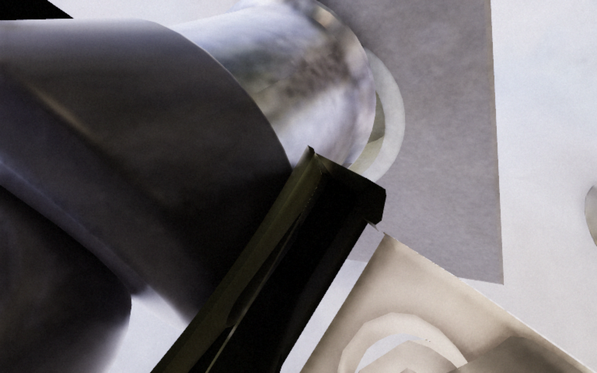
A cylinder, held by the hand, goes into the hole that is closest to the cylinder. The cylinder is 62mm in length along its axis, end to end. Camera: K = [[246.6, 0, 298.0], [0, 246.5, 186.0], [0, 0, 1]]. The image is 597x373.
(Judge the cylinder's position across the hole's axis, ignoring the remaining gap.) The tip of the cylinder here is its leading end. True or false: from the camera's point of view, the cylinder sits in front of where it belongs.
True
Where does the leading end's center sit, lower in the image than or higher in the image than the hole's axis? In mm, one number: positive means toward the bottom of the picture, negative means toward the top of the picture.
-9
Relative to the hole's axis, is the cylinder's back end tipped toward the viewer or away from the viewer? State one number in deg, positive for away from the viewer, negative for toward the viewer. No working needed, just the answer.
0
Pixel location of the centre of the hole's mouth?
(310, 127)
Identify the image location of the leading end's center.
(278, 107)
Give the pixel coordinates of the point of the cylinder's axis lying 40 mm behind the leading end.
(84, 230)
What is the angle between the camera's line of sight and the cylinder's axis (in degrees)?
41°
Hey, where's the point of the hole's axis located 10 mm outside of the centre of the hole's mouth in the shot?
(293, 142)
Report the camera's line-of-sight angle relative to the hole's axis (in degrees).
38°
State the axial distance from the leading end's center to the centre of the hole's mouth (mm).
18 mm
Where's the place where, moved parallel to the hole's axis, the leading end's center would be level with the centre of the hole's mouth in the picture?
(314, 84)
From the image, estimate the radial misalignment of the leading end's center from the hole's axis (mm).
13 mm
